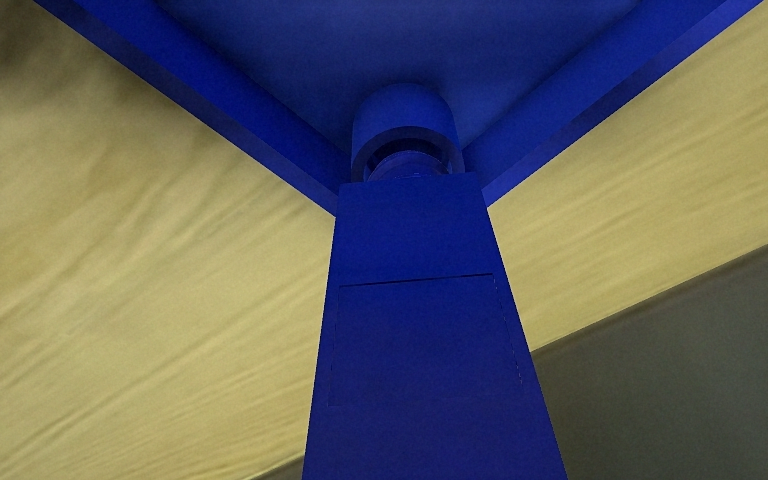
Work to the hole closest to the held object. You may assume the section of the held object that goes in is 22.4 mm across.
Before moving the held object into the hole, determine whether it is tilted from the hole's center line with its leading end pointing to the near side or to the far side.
far side
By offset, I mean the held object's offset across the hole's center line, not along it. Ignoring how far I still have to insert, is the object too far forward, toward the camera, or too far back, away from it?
It's too far forward.
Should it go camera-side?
No.
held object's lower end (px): [408, 184]
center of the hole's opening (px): [407, 176]
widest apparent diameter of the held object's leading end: 77 px
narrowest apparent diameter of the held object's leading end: 68 px
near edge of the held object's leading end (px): [405, 149]
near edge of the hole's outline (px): [404, 137]
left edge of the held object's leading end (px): [370, 188]
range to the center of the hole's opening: 16.3 cm
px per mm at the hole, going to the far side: 3.0
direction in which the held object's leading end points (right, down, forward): [0.00, -0.55, 0.84]
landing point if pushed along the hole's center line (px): [407, 170]
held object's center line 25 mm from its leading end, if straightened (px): [414, 246]
